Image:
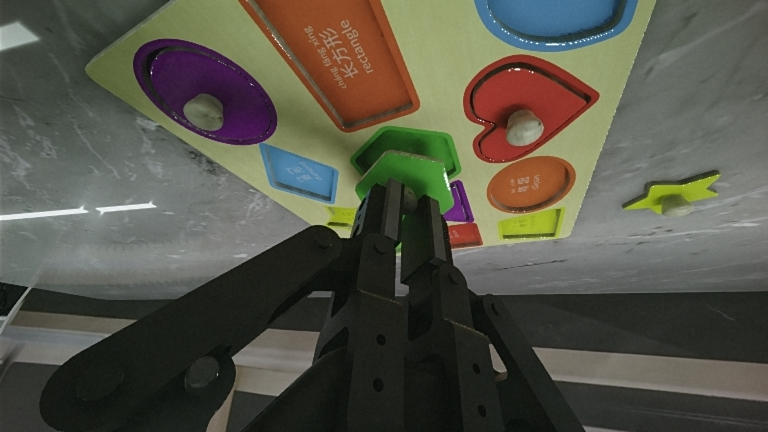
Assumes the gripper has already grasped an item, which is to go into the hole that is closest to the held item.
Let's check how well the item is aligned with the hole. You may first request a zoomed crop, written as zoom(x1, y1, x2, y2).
zoom(290, 50, 500, 260)
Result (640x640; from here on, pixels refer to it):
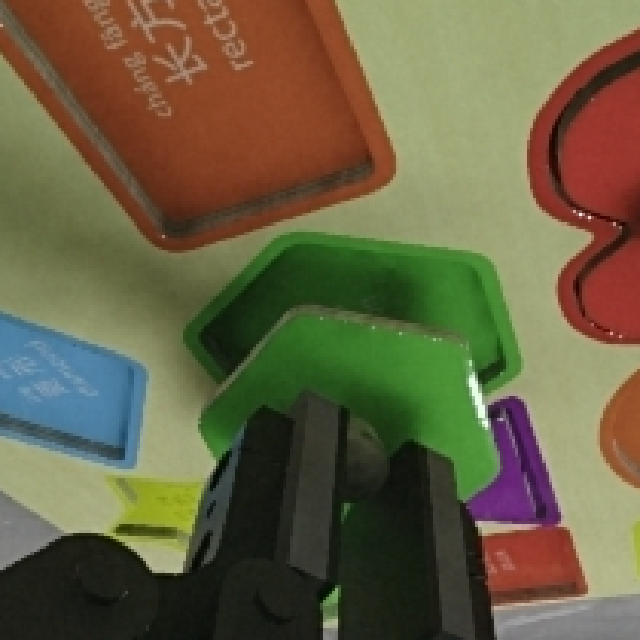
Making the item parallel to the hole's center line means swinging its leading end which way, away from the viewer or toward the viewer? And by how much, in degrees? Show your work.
If it were straight, the item would be seen about 58° from end-on
It's seen about 36° from end-on
Its back end leans 58 - 36 = 22° toward the viewer, so its leading end points away from the viewer
So: 22 degrees toward
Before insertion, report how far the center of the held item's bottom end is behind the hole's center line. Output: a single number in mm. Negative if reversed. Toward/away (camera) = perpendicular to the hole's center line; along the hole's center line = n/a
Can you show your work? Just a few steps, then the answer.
Leading end at (350, 434), hole at (354, 354)
Gap along the axis ≈ 13.8 mm
Pushed straight in, it lands at (351, 367)
Its miss has a component of 13.0 px away from the viewer
Scale that way ≈ 3.6 px/mm
Offset = 13.0 / 3.6 = 3.6 mm
So: 3.6
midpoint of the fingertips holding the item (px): (343, 491)
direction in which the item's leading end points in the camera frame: [0.06, -0.66, 0.75]
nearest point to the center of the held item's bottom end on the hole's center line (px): (354, 422)
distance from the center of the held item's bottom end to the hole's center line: 3.7 mm
